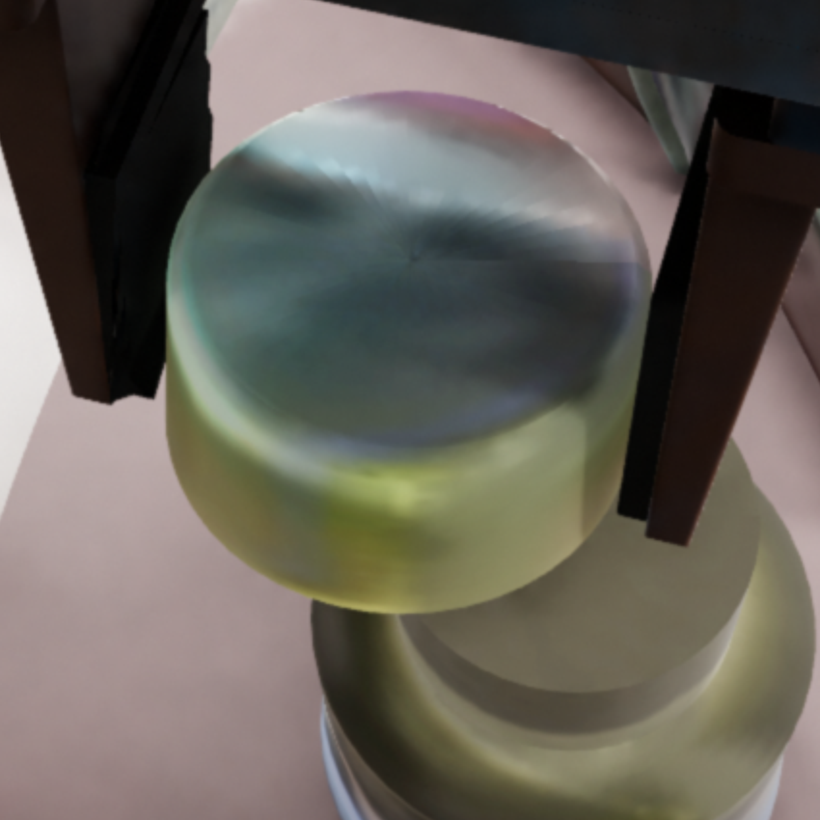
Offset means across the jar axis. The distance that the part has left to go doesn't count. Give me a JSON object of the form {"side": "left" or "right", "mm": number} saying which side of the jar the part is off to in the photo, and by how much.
{"side": "left", "mm": 17.4}
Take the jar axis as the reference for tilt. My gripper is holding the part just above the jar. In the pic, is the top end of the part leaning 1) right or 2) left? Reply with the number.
1
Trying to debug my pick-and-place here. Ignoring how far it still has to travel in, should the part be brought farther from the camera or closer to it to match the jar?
Closer
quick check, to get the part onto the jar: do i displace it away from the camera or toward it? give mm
toward the camera, 7.2 mm
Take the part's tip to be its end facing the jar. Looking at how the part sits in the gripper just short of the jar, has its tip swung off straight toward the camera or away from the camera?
Its tip has swung 14° toward the camera.
